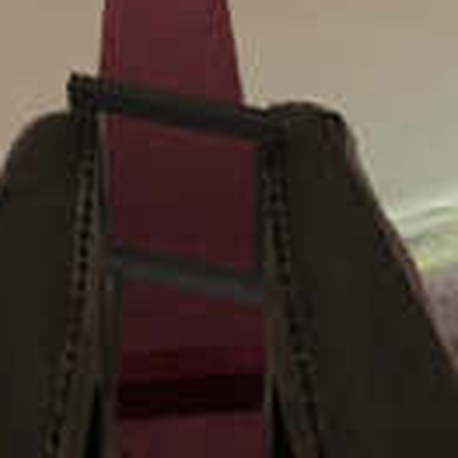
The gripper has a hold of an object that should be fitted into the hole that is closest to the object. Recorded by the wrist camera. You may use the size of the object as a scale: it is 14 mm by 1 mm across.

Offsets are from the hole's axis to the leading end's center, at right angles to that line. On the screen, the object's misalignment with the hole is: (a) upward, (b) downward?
(a) upward
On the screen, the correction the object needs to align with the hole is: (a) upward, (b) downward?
(b) downward
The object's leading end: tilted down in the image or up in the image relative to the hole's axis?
down
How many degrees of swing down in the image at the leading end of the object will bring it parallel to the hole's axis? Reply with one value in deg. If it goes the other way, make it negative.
-18.0
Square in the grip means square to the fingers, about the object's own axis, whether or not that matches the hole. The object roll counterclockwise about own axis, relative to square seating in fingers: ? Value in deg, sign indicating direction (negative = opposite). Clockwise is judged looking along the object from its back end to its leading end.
-14.5
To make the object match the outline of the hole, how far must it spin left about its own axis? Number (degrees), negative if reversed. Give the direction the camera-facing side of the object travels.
-15.9
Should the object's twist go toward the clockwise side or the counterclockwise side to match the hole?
counterclockwise
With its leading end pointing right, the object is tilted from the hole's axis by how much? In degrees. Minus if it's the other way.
1.0
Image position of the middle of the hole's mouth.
[181, 381]
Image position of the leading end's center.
[182, 282]
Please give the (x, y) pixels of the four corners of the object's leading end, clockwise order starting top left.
[86, 253], [284, 296], [282, 311], [82, 267]
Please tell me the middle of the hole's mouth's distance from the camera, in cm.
13.2 cm
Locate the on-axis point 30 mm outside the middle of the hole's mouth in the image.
[179, 284]
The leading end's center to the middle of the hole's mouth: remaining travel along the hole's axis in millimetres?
Can't tell exactly when looking along the axis: about 17 to 31 mm. A look from the side would help.
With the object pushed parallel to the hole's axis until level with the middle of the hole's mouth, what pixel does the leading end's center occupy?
[183, 353]
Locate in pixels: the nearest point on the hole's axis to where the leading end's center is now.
[180, 313]
